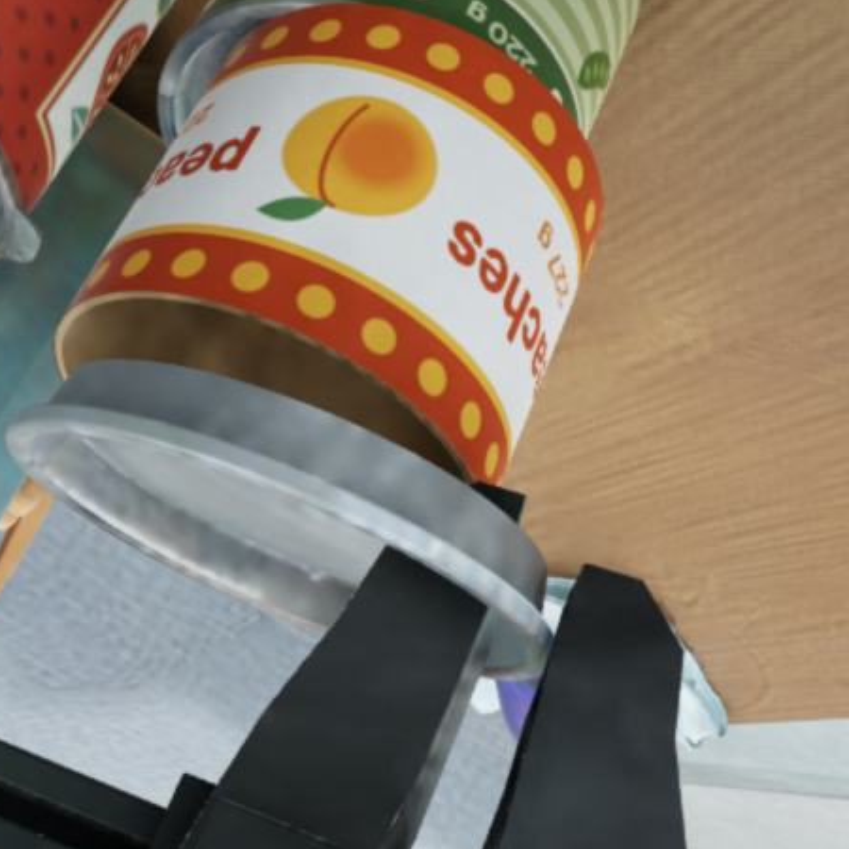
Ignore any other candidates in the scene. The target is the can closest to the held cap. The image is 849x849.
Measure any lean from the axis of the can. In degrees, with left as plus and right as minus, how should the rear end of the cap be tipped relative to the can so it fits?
+3°
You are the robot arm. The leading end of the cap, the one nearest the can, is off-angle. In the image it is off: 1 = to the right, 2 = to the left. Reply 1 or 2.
2
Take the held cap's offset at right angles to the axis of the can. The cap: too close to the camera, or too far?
Too close
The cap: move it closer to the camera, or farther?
Farther
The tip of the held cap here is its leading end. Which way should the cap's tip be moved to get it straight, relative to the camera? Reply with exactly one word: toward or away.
away
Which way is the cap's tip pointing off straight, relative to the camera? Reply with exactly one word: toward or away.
toward
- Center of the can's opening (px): (261, 444)
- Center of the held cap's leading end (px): (299, 490)
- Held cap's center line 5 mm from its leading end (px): (282, 529)
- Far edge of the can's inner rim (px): (228, 518)
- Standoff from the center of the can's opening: 14 mm
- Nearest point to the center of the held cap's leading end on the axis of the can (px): (218, 528)
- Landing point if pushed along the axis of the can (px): (344, 396)
